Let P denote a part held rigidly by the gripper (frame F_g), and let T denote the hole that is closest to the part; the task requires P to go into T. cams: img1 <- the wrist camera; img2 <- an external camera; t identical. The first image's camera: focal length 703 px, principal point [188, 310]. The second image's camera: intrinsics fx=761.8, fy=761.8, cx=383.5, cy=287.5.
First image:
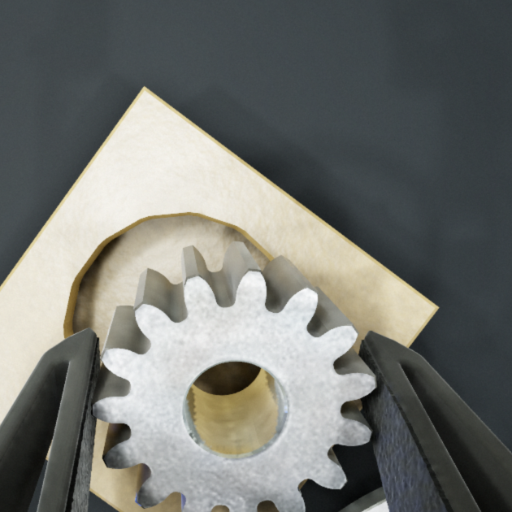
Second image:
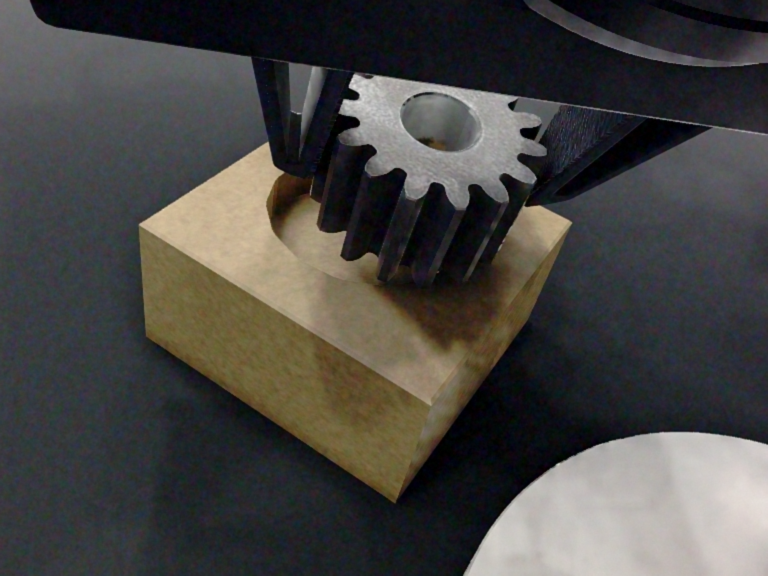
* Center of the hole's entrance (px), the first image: [180, 330]
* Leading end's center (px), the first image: [222, 356]
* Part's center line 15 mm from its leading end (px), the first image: [229, 385]
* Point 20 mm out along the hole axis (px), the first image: [179, 342]
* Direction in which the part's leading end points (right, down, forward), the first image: [-0.03, -0.25, 0.97]
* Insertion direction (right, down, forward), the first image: [0.00, -0.07, 1.00]
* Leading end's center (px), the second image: [409, 207]
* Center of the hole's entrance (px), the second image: [368, 213]
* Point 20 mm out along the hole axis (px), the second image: [383, 137]
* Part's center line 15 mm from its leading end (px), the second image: [426, 158]
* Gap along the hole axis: 6.2 mm
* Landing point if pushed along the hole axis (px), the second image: [403, 228]
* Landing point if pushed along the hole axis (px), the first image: [220, 351]

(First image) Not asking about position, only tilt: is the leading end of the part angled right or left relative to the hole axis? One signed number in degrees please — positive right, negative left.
-1

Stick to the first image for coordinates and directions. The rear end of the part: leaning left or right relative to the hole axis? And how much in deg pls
Right, 1°

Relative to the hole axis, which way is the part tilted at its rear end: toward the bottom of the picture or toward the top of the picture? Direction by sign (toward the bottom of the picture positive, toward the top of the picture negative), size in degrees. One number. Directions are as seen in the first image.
+10

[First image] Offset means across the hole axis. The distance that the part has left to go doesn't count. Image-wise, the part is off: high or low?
Low

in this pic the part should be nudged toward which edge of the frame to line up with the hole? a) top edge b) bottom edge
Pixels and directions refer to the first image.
a
